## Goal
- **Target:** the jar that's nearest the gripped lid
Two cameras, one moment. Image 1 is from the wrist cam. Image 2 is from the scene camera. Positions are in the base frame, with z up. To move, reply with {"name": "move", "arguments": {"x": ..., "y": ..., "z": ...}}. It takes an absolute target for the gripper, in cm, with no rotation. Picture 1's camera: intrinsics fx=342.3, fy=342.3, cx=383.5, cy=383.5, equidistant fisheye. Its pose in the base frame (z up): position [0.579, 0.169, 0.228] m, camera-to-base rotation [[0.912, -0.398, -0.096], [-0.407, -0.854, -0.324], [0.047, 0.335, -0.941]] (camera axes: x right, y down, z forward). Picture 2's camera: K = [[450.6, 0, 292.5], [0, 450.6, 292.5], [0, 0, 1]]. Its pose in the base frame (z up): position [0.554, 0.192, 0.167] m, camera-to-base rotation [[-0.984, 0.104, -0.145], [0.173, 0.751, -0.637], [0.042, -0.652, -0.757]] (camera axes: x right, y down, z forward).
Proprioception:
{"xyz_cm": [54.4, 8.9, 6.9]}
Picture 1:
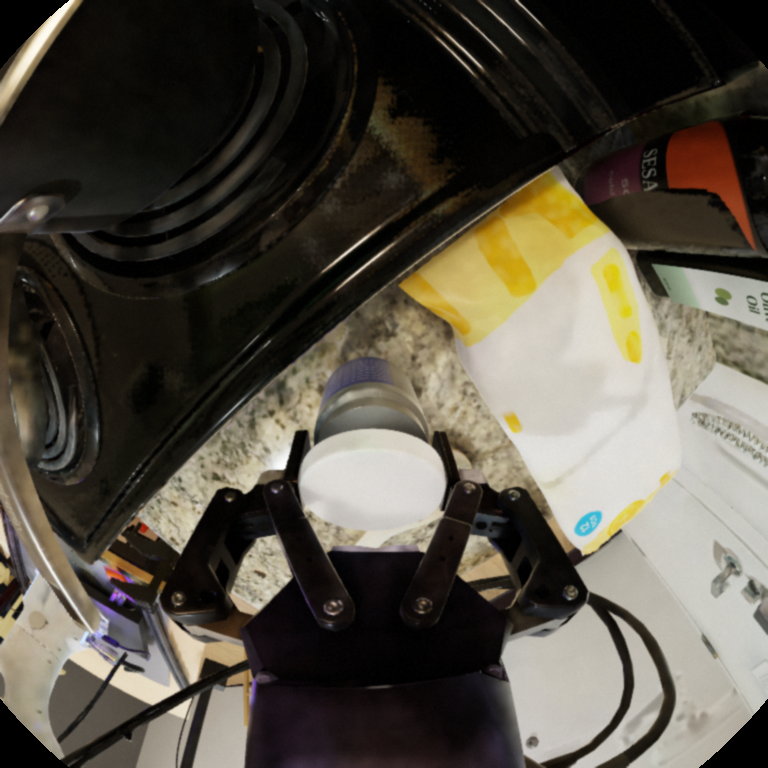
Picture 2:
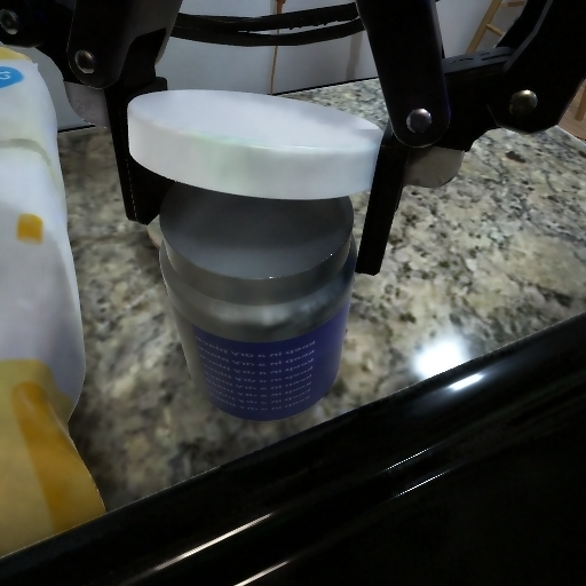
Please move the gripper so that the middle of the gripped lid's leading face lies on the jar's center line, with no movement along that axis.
{"name": "move", "arguments": {"x": 54.4, "y": 8.8, "z": 6.9}}

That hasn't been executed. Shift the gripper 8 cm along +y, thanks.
{"name": "move", "arguments": {"x": 54.4, "y": 16.9, "z": 6.9}}
